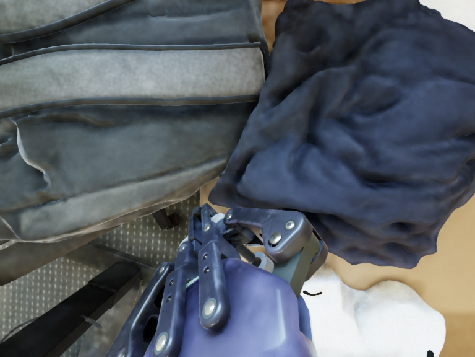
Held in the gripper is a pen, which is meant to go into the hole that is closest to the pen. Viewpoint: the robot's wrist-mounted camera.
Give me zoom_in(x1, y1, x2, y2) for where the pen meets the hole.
zoom_in(200, 220, 300, 320)
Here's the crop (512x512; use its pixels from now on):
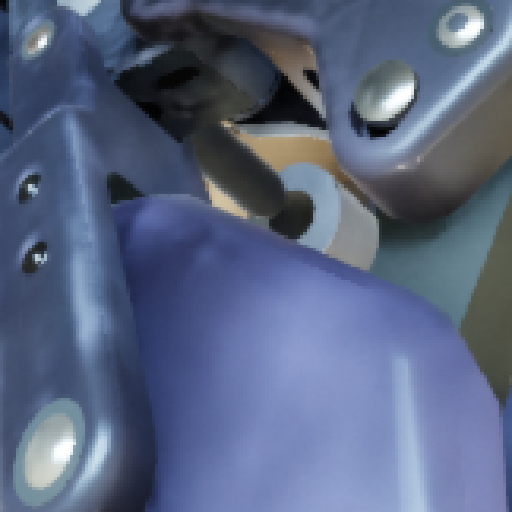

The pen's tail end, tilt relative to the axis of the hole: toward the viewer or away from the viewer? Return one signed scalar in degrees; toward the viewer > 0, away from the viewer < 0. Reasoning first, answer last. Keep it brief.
If it were straight, the pen would be seen about 43° from end-on
It's seen about 42° from end-on
Its tail end leans 43 - 42 = 1° toward the viewer, so its leading end points away from the viewer
Answer: 1

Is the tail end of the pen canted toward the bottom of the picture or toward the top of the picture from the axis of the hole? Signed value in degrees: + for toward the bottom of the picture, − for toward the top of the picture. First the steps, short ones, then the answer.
Leading end at (270, 199)
20 mm back along its center line: (219, 155)
If it were straight, that would be at (219, 154)
The difference has a component of 0.9 px toward the bottom of the picture
At about 4.93 px/mm, that's 0.9 / 4.93 = 0.2 mm
Its tail end leans asin(0.2 / 20) = 1° that way, so its leading end points toward the top of the picture
Answer: 1

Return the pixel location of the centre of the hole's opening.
(291, 215)

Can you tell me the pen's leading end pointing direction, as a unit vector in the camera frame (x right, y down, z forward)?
[0.58, 0.67, 0.47]

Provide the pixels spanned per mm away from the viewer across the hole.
3.6

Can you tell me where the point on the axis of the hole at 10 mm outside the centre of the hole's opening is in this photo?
(266, 194)

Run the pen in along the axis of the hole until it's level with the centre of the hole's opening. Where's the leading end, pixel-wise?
(283, 211)
